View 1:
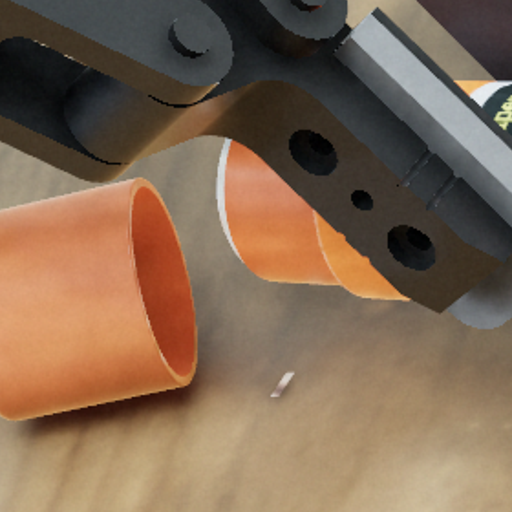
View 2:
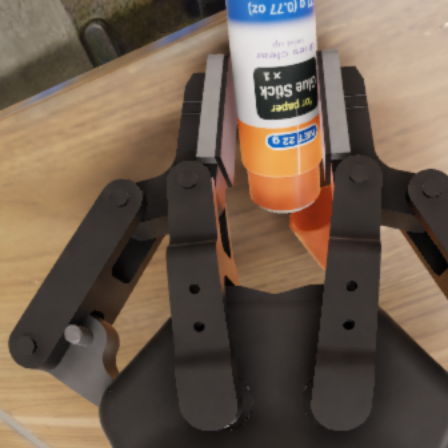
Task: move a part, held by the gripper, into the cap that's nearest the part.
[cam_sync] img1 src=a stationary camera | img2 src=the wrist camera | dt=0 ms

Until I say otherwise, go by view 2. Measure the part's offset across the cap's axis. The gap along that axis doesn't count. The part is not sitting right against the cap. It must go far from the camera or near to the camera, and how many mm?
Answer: Far from the camera, by 5 mm.

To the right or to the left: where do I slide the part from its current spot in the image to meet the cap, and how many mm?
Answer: To the right, 8 mm

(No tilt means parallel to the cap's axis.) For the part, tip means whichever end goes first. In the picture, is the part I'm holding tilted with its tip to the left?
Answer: Yes

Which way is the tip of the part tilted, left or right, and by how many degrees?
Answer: Left, 25 degrees

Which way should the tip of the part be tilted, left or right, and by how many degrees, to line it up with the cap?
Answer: Right, 25 degrees
